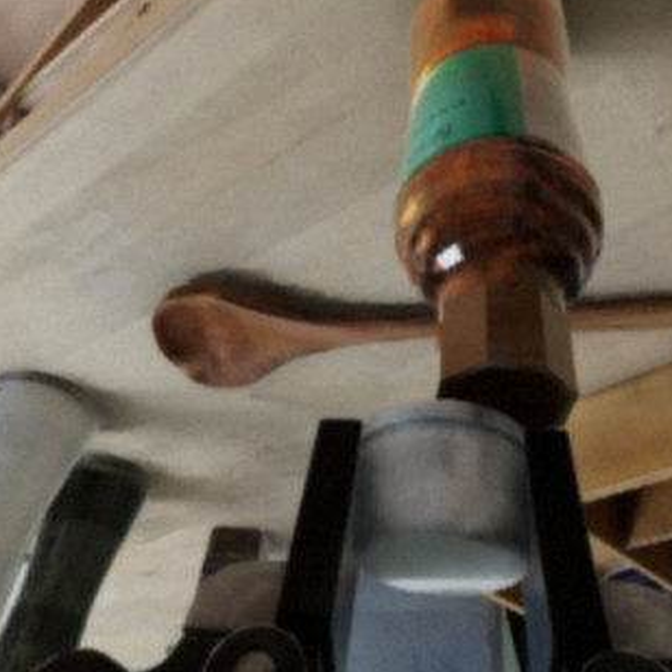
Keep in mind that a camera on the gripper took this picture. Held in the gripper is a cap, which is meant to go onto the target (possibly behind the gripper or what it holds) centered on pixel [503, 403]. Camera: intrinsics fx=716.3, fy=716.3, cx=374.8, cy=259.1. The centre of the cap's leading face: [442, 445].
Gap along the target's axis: 5.0 mm
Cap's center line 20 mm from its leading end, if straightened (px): [439, 564]
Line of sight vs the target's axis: 57.1°
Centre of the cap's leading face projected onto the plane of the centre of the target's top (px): [443, 419]
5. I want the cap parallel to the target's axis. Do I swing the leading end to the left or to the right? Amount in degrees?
Right, 0.3°
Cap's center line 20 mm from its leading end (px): [439, 565]
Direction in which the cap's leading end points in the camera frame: [0.08, -0.73, 0.68]
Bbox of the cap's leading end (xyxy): [356, 398, 531, 485]
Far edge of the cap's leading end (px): [445, 485]
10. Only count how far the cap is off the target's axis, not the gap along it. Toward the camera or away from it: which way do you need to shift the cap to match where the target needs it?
Toward
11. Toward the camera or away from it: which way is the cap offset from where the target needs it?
Away
